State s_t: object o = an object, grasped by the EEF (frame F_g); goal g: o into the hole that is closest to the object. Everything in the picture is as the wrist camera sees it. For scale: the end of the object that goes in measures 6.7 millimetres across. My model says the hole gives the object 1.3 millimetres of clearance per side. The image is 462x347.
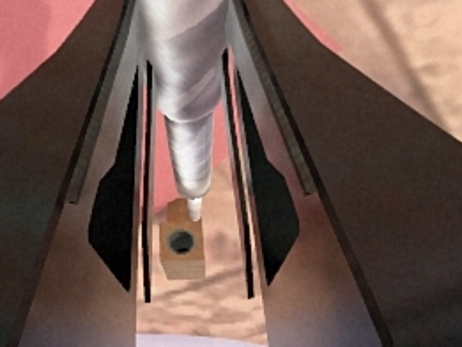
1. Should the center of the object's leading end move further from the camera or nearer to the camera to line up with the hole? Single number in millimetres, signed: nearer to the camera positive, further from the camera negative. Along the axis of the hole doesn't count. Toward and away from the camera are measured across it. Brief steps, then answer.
Leading end at [195, 216], hole at [181, 241]
Gap along the axis ≈ 11.1 mm
Pushed straight in, it lands at [195, 223]
Its miss has a component of 16.5 px further from the camera
Scale that way ≈ 2.32 px/mm
Offset = 16.5 / 2.32 = 7.1 mm
Final answer: 7.1
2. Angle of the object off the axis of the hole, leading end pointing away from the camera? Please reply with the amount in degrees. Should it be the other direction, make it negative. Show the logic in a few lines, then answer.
If it were straight, the object would be seen about 17° from end-on
It's seen about 18° from end-on
Its back end leans 18 - 17 = 1° further from the camera, so its leading end points nearer to the camera
Final answer: -1
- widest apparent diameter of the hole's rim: 25 px
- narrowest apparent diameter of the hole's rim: 21 px
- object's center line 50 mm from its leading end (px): [191, 166]
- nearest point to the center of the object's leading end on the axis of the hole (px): [179, 235]
